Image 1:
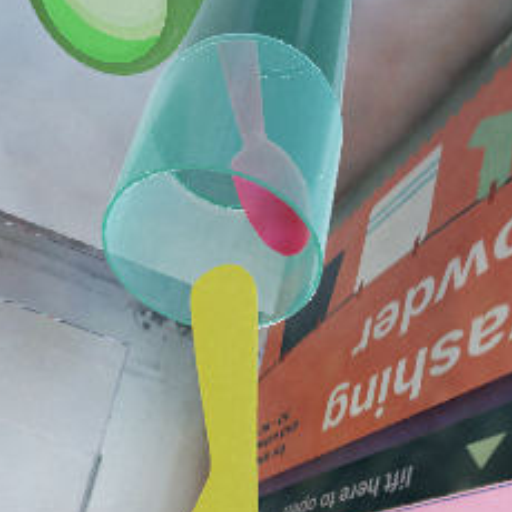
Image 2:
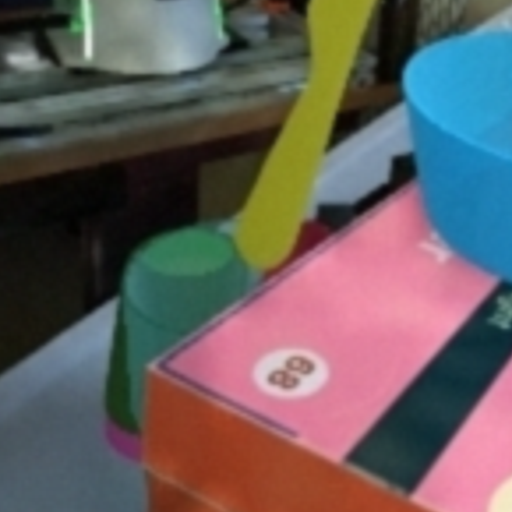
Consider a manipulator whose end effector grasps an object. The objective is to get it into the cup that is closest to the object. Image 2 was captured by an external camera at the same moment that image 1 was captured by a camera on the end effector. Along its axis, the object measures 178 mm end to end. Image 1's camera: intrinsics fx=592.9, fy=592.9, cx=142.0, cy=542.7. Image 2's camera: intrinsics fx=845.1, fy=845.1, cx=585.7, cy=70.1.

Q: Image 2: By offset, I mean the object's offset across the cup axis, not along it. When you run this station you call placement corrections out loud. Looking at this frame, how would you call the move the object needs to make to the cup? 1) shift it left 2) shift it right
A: 1
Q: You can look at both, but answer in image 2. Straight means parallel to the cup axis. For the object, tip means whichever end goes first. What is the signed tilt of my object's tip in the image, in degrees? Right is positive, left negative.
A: -15°
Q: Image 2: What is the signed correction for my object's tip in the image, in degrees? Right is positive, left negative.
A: 15°
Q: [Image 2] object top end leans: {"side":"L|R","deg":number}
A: {"side":"R","deg":15}
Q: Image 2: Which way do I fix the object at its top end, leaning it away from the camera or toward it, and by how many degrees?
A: Toward the camera, 6°
